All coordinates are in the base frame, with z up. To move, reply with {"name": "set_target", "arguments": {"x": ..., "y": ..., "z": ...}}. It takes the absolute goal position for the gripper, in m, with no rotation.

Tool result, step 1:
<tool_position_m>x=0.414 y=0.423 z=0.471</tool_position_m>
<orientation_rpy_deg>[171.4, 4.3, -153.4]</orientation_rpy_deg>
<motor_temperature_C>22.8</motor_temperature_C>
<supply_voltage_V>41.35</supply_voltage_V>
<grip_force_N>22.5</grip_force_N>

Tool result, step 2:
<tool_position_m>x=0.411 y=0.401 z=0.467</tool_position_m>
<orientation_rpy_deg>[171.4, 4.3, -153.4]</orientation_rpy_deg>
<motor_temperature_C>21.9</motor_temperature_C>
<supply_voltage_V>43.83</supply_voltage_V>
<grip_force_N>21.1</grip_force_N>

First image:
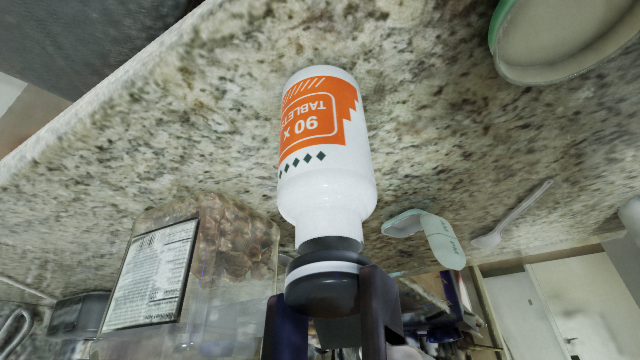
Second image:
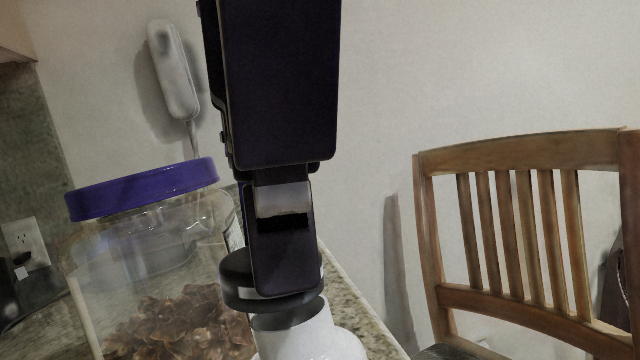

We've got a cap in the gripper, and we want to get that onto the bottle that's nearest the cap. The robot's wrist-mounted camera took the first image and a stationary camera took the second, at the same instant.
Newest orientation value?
[171.4, 4.3, -153.4]
